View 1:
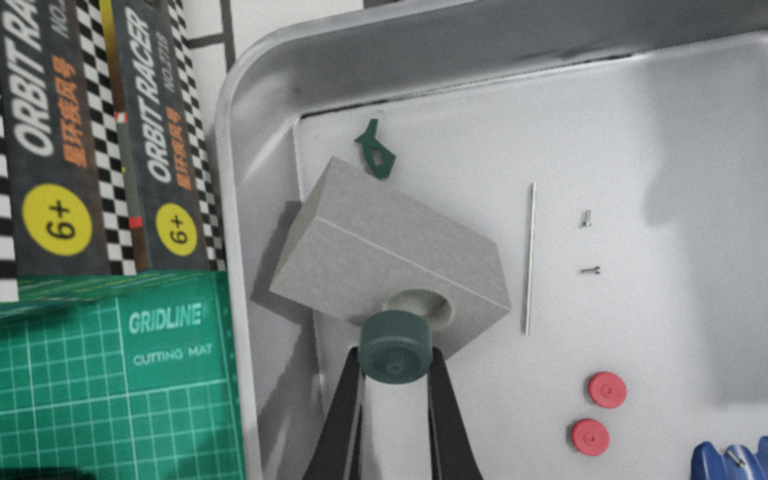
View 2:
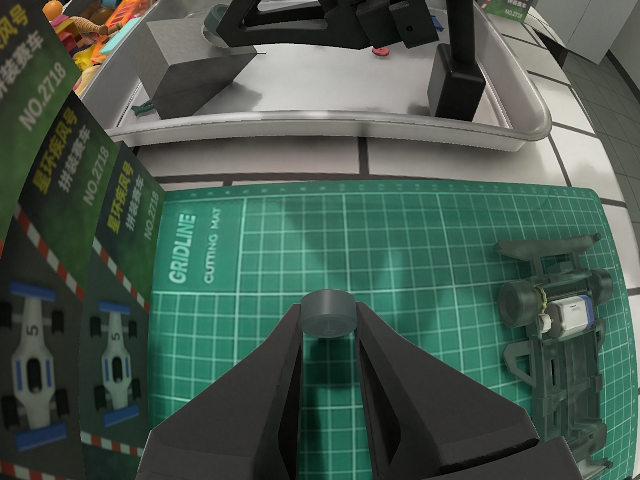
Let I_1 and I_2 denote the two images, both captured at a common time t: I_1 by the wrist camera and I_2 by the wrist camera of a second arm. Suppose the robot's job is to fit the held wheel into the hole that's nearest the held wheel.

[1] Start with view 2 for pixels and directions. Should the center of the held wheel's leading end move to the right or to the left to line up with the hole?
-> Right
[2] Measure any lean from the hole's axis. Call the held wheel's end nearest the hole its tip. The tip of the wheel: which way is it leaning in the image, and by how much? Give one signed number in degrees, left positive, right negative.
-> -4°
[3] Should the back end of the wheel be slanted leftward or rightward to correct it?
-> It should be slanted rightward.
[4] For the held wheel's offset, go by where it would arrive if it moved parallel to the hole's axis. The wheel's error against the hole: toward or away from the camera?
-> Toward
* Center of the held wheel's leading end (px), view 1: (395, 332)
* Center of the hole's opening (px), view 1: (416, 312)
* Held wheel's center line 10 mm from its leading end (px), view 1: (394, 360)
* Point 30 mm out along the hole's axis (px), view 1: (418, 402)
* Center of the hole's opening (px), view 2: (218, 35)
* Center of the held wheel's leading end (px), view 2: (219, 27)
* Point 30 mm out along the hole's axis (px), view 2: (245, 1)
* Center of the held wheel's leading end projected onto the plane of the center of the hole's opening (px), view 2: (211, 38)
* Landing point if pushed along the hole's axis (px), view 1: (396, 308)
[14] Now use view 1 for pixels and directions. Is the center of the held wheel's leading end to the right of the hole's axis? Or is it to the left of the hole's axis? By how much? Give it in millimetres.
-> 7 mm left
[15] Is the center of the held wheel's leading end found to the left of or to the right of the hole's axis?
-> Left
